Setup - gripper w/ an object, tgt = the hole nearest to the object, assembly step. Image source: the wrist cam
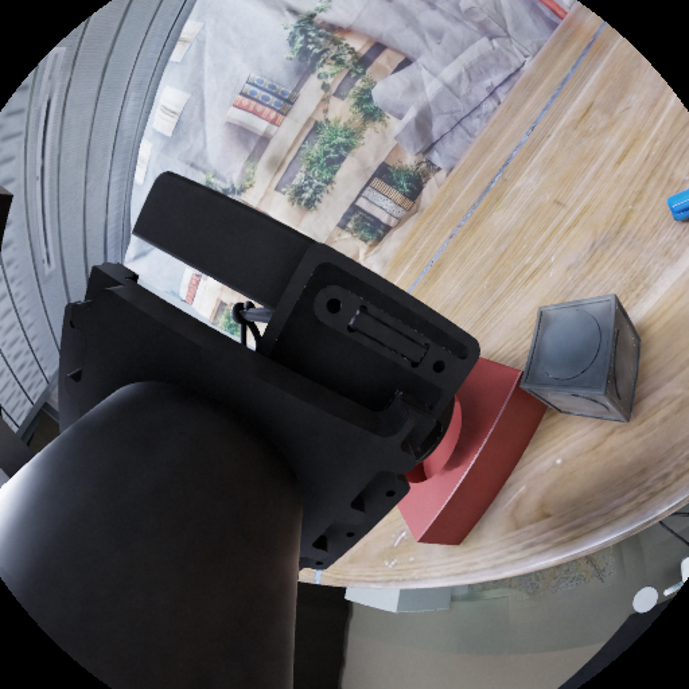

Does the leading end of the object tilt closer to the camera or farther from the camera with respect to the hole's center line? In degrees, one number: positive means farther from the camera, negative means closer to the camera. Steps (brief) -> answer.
If it were straight, the object would be seen about 58° from end-on
It's seen about 54° from end-on
Its rear end leans 58 - 54 = 4° closer to the camera, so its leading end points farther from the camera
Final answer: 4
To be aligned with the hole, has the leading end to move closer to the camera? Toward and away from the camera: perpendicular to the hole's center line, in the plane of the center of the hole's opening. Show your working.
Leading end at [415, 415], hole at [424, 433]
Gap along the axis ≈ 29.7 mm
Pushed straight in, it lands at [445, 427]
Its miss has a component of 16.7 px closer to the camera
Scale that way ≈ 0.73 px/mm
Offset = 16.7 / 0.73 = 22.9 mm
Final answer: No
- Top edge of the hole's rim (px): [443, 386]
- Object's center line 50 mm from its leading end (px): [356, 389]
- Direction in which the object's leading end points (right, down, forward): [0.85, 0.43, 0.30]
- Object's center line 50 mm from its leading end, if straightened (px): [354, 389]
